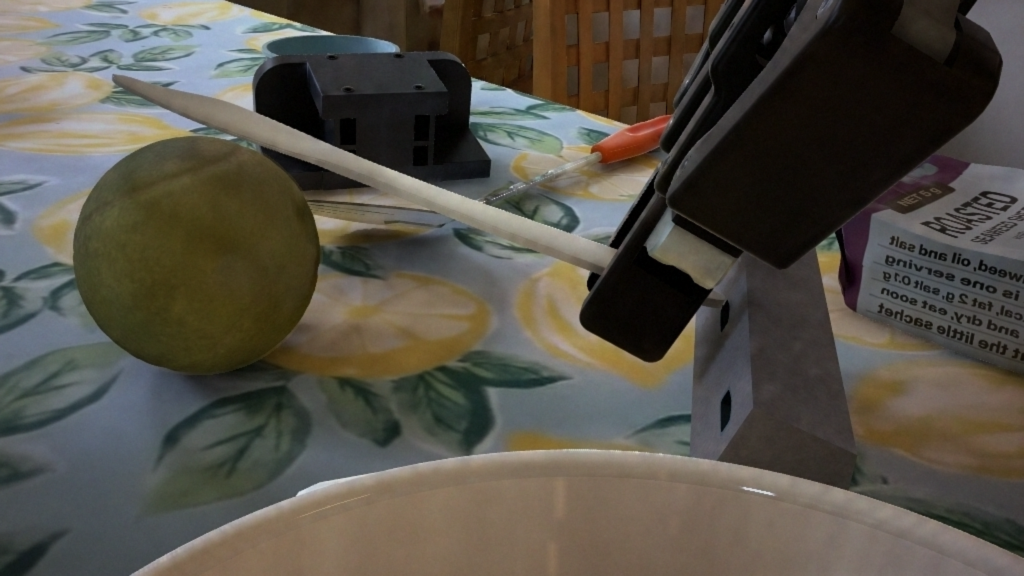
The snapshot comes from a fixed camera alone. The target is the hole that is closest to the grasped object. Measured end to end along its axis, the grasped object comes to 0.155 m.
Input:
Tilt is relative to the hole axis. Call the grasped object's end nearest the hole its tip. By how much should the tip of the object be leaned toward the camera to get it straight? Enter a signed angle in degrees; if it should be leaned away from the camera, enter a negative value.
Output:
-3°

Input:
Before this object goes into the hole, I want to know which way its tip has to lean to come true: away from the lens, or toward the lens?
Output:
Away from the lens

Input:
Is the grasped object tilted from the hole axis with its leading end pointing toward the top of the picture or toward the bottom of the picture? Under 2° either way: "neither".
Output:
up

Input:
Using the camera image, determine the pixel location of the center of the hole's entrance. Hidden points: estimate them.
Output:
(724, 314)

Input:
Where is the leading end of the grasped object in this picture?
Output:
(722, 302)

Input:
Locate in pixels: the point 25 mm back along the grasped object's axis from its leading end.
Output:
(623, 265)

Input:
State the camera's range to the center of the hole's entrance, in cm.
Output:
23.8 cm

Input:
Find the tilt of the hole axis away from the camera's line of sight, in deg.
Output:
77

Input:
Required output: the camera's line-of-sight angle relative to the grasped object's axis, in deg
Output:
80

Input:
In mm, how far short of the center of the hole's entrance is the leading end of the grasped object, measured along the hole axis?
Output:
1.9 mm

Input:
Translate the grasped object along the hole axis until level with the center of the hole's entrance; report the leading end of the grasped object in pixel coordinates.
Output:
(730, 305)

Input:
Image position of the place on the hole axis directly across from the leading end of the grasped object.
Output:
(717, 311)

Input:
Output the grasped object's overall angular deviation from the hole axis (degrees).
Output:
5
